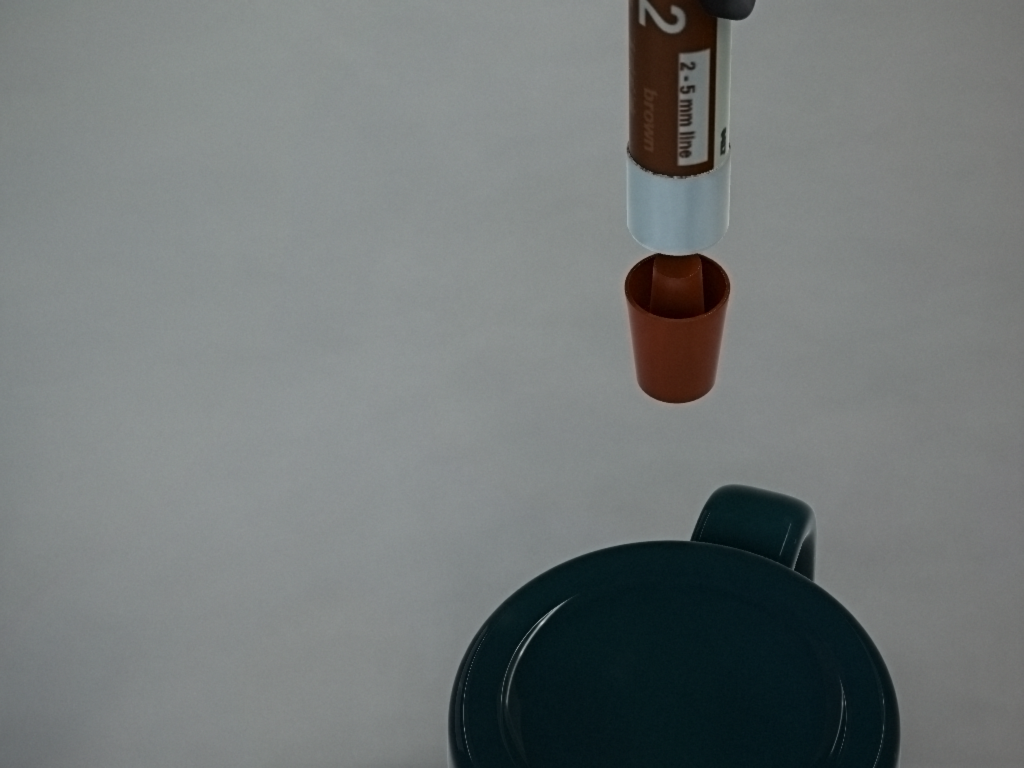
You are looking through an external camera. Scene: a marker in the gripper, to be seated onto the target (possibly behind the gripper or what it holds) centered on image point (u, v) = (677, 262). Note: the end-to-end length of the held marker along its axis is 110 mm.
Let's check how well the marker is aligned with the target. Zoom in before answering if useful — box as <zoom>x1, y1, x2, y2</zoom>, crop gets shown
<zoom>550, 70, 830, 350</zoom>
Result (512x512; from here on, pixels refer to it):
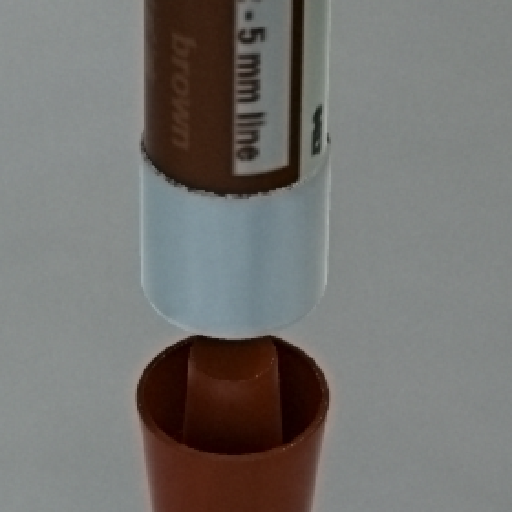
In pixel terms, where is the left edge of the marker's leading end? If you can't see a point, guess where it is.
(140, 285)
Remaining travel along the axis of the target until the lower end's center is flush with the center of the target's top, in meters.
0.008 m
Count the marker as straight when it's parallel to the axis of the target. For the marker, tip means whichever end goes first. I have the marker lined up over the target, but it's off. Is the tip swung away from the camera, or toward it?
Toward the camera.
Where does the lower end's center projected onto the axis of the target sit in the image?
(234, 287)
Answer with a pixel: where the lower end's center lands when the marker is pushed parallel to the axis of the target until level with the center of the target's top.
(232, 350)
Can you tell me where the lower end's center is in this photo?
(233, 286)
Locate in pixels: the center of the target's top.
(233, 351)
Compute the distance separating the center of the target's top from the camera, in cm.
42.6 cm
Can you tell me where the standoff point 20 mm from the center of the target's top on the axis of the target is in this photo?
(236, 192)
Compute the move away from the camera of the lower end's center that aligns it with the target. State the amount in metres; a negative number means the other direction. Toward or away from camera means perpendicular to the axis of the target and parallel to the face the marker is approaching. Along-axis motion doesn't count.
0.000
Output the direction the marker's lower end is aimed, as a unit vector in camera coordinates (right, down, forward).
[0.03, 0.76, 0.65]
